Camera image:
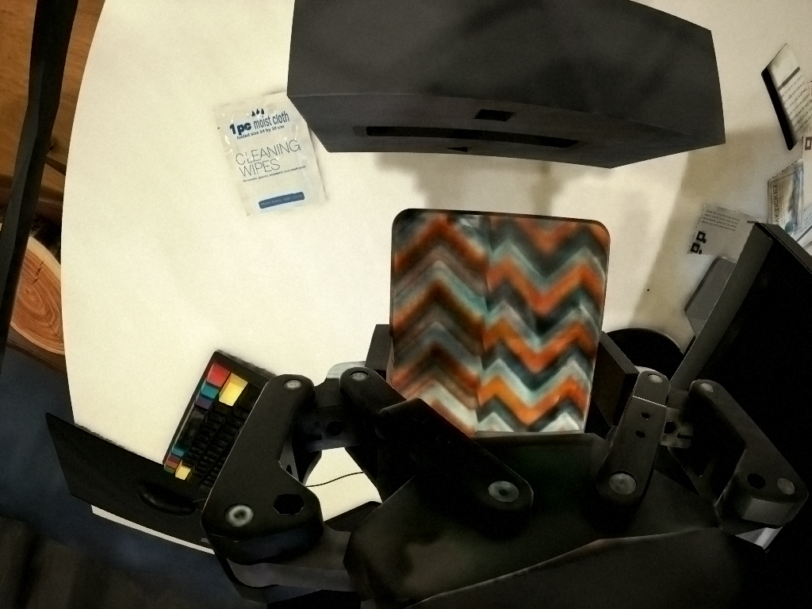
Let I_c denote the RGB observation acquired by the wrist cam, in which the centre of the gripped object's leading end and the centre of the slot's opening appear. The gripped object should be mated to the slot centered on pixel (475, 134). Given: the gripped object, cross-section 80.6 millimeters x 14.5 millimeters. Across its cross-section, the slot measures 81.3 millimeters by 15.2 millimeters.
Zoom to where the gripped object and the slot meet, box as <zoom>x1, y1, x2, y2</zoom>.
<zoom>270, 0, 720, 450</zoom>
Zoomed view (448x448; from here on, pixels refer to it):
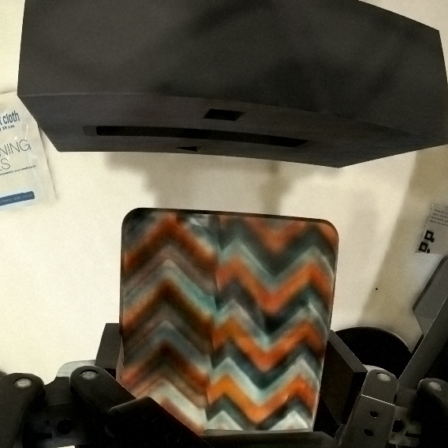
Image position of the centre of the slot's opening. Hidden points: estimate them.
(204, 134)
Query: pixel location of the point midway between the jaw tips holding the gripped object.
(218, 336)
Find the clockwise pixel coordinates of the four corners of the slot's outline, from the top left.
(95, 126), (310, 140), (294, 147), (97, 135)
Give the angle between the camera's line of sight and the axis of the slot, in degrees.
76.4
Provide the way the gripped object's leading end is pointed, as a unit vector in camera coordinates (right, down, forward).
[0.03, -0.98, -0.19]
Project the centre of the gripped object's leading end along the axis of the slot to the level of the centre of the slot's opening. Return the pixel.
(233, 132)
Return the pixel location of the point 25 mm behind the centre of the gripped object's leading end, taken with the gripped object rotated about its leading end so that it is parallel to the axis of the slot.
(231, 280)
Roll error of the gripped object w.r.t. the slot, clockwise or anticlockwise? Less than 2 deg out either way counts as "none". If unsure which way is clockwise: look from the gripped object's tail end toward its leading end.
Anticlockwise
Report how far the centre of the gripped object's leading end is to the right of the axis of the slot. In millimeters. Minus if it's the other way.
10.9
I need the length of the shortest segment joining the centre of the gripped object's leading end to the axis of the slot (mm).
11.6
